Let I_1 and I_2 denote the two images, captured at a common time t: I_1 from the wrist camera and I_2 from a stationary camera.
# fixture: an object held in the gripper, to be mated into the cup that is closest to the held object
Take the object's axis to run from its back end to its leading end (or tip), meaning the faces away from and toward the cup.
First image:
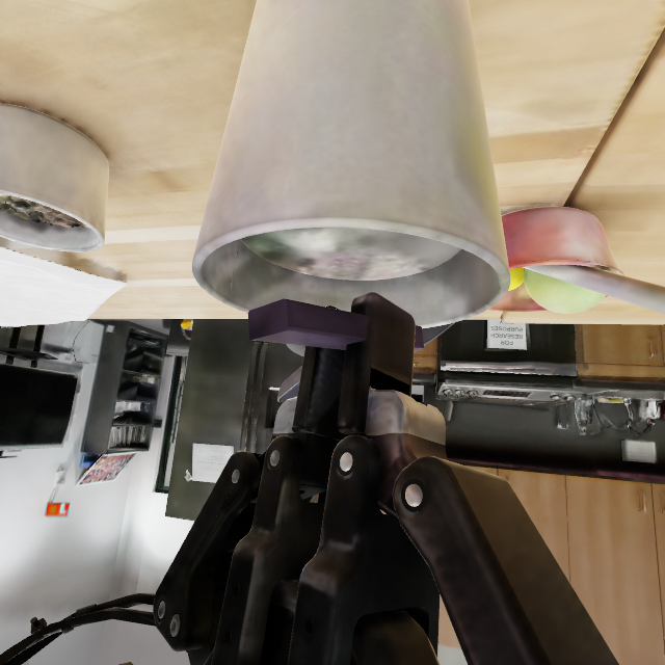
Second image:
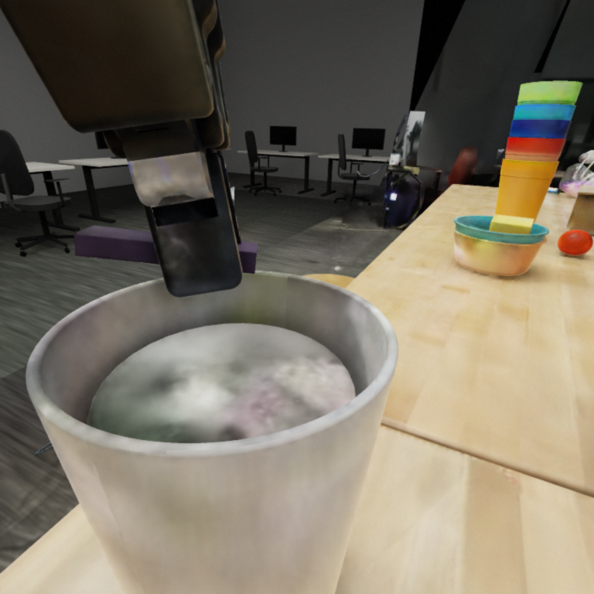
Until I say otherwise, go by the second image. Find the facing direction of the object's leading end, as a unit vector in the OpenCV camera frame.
[-0.12, 0.94, 0.33]
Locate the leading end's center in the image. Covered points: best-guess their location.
(172, 260)
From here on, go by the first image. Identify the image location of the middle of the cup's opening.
(348, 293)
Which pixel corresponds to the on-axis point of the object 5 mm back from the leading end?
(347, 337)
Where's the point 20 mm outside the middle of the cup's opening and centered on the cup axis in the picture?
(344, 352)
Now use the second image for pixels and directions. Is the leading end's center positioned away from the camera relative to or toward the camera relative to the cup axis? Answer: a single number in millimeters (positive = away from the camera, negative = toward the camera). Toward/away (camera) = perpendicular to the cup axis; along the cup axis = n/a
+20
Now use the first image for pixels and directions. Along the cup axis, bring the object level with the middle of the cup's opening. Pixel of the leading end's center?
(349, 266)
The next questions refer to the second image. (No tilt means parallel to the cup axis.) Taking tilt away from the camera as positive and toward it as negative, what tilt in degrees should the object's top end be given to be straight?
-3.0°
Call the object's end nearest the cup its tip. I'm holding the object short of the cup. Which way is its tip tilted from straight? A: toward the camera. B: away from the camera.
A
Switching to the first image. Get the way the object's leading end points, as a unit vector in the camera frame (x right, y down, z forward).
[-0.06, -0.98, 0.19]
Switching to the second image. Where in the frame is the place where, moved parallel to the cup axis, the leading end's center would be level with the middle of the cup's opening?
(177, 302)
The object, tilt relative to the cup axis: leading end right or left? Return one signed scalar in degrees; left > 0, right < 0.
+6.4
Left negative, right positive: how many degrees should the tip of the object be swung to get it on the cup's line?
6.4°
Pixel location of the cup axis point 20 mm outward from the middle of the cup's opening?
(223, 262)
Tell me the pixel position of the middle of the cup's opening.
(226, 325)
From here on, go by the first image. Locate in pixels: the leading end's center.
(346, 319)
